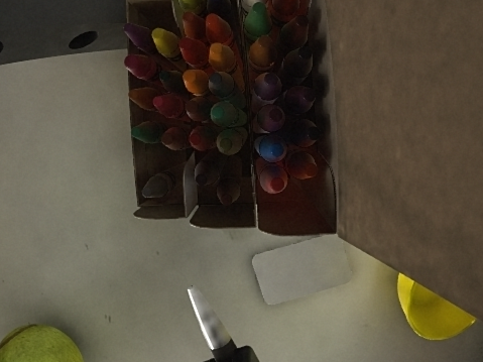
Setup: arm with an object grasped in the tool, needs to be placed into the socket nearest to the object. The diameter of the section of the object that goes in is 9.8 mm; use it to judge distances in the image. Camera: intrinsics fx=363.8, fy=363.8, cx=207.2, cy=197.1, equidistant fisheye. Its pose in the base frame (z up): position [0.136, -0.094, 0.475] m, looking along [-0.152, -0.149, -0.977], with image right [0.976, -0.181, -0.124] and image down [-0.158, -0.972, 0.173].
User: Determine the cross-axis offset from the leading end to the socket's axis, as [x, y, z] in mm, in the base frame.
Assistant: [-0.2, -0.1, -10.4]

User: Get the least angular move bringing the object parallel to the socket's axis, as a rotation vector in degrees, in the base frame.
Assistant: [0, 0, 0]

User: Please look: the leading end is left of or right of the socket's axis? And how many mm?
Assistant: Left, 3.1 mm

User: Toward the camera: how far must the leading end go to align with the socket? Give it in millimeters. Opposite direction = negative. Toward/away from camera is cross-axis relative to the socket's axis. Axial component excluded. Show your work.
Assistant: Leading end at (191, 286), socket at (83, 40)
Gap along the axis ≈ 100.2 mm
Pushed straight in, it lands at (71, 33)
Its miss has a component of 10.9 px toward the camera
Scale that way ≈ 1.11 px/mm
Offset = 10.9 / 1.11 = 9.8 mm
=> -9.8

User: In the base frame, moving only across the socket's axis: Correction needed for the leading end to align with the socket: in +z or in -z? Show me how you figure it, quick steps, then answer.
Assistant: Move right ≈ 3.1 mm, along [0.91, 0.25, -0.32]
Move away from the camera ≈ 9.9 mm, along [-0.31, -0.08, -0.95]
z: 3.1 × -0.32 + 9.9 × -0.95 = -10.4 mm
=> -z
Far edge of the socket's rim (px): (85, 46)
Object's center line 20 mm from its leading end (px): (214, 332)
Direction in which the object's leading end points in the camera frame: [-0.43, -0.90, -0.10]
